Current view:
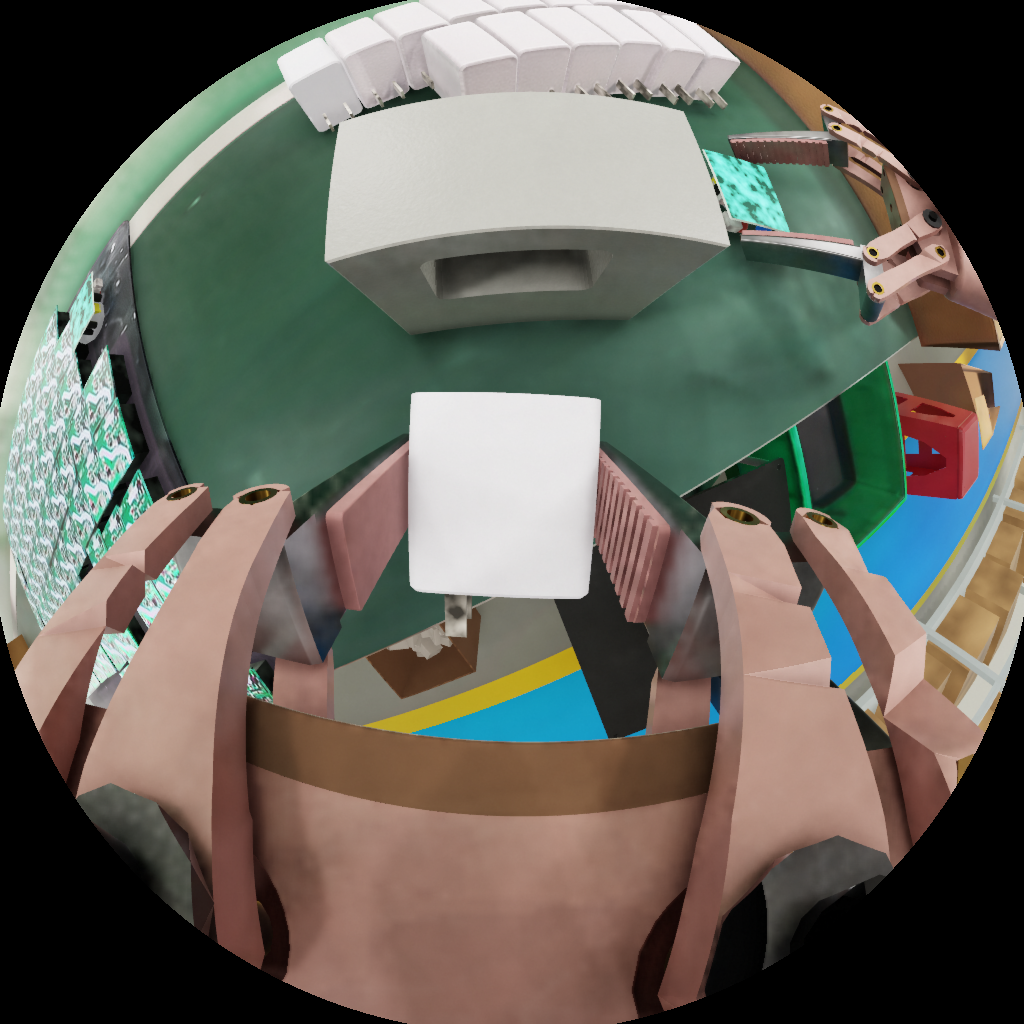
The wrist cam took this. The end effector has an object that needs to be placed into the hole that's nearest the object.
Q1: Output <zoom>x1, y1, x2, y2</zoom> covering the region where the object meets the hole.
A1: <zoom>160, 170, 670, 680</zoom>
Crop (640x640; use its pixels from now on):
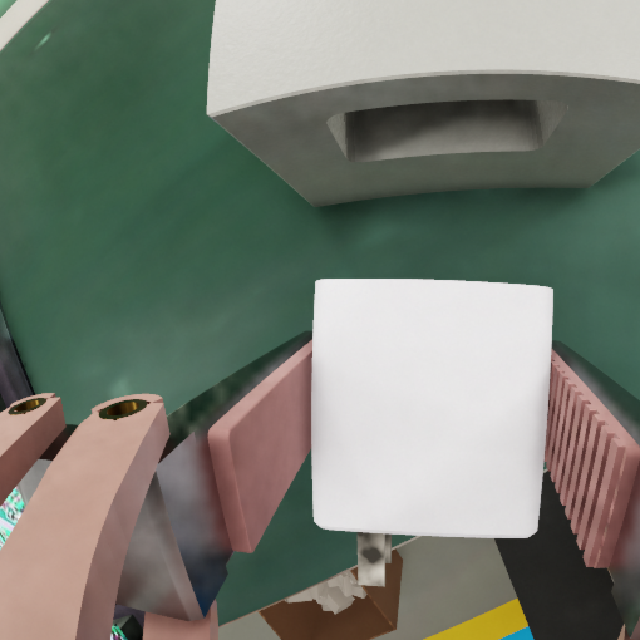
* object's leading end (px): [435, 291]
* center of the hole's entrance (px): [447, 131]
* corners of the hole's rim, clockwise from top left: [322, 116], [573, 101], [539, 151], [349, 164]
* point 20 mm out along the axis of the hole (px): [455, 210]
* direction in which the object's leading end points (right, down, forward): [0.04, -0.99, -0.15]
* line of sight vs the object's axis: 81°
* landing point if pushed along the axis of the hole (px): [420, 132]
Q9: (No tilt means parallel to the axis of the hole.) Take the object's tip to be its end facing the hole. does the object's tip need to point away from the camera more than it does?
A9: no
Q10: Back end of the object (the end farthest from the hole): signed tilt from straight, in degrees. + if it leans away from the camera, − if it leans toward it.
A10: -6°
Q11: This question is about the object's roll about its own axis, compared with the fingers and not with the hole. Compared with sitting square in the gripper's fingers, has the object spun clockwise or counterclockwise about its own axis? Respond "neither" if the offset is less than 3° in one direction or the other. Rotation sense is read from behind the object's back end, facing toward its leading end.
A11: neither
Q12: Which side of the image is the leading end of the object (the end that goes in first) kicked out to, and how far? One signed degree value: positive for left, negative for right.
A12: -7°
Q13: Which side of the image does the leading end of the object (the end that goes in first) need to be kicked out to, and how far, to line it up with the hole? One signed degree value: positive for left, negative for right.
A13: 7°
